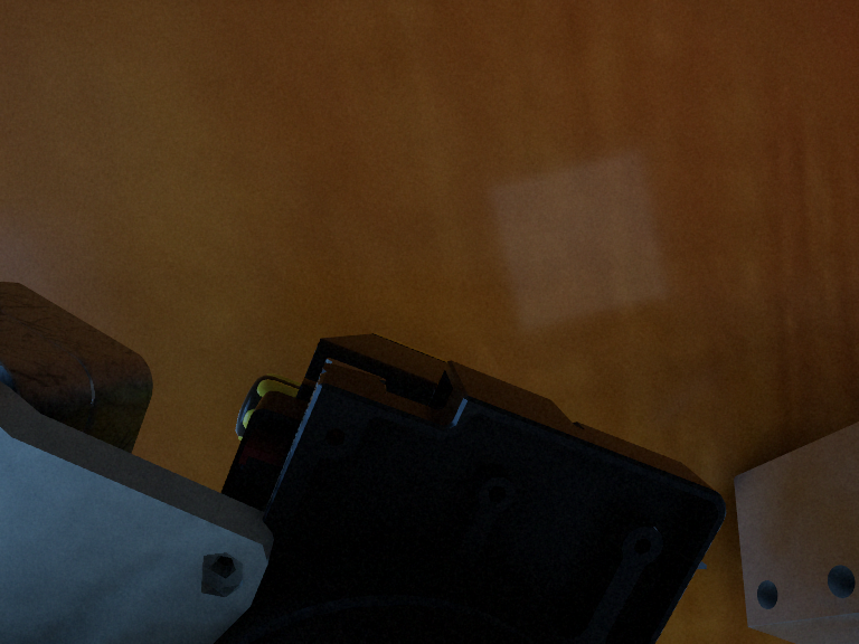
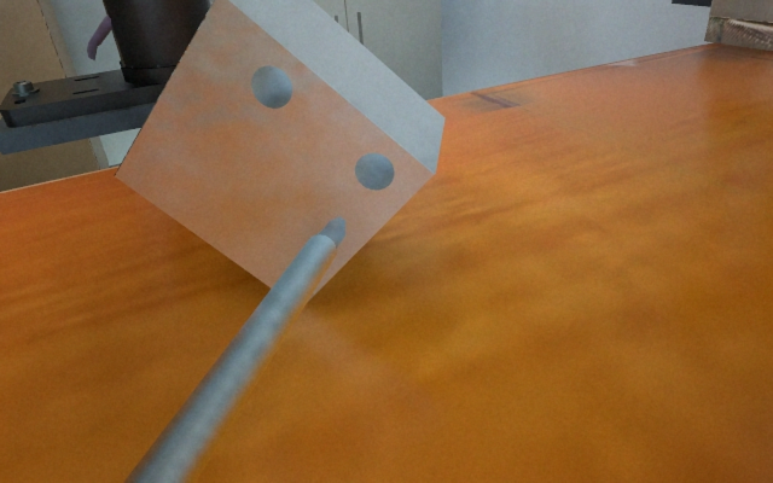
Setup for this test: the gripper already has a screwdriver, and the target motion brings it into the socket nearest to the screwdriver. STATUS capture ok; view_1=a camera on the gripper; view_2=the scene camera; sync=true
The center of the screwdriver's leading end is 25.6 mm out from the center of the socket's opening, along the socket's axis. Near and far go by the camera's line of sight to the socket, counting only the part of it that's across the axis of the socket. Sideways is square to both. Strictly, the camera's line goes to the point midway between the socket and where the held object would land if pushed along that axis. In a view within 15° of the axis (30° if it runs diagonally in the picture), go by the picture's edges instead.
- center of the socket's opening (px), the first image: (767, 594)
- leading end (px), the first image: (705, 567)
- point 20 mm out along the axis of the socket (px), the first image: (716, 576)
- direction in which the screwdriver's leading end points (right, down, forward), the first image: [0.92, 0.37, 0.16]
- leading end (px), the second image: (341, 220)
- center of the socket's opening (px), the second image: (374, 171)
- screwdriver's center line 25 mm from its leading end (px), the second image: (298, 282)
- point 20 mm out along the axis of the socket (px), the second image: (358, 210)
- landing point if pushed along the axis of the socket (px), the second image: (364, 169)
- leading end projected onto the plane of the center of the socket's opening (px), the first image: (771, 590)
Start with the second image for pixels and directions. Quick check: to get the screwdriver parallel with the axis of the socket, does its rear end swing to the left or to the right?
right
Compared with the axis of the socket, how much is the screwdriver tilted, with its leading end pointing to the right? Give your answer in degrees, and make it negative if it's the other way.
5
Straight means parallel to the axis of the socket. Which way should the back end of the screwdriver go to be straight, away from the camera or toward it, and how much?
Away from the camera, 4 degrees.
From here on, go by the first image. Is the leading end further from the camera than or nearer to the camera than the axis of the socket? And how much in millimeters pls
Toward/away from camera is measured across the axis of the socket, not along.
nearer, 1.7 mm
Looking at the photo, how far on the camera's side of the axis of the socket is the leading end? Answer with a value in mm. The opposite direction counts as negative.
1.7
